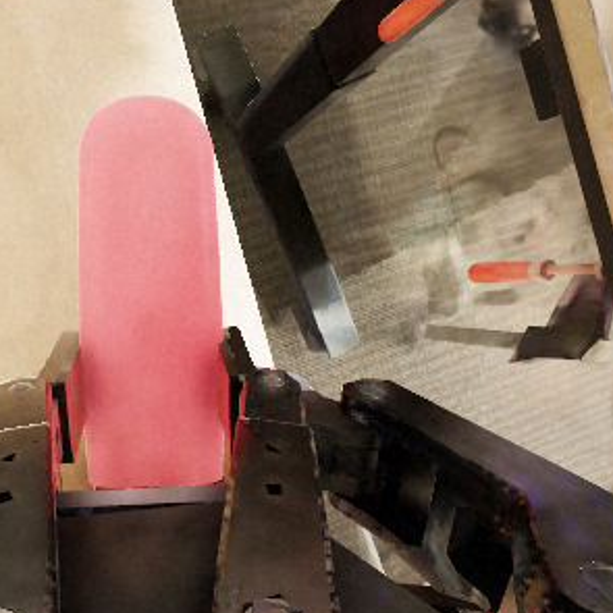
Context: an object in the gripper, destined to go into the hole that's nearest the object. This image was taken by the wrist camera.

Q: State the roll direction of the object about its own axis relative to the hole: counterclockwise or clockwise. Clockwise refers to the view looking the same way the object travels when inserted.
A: Clockwise
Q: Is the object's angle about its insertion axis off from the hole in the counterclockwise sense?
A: No.
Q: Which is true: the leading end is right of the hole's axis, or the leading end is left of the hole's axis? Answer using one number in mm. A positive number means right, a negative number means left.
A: -2.1
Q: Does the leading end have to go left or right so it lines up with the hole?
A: Right
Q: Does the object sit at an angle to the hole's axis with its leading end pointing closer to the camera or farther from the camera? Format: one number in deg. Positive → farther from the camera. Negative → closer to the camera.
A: -1
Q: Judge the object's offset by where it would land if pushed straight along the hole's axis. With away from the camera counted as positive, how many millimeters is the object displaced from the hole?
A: -2.0 mm
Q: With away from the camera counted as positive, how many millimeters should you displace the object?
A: 2.0 mm
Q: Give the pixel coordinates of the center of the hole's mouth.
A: (162, 465)
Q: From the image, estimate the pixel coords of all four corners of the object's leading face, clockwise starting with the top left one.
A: (95, 449), (216, 446), (225, 484), (85, 489)
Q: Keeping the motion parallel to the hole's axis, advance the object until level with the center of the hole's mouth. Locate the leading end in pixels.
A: (156, 469)
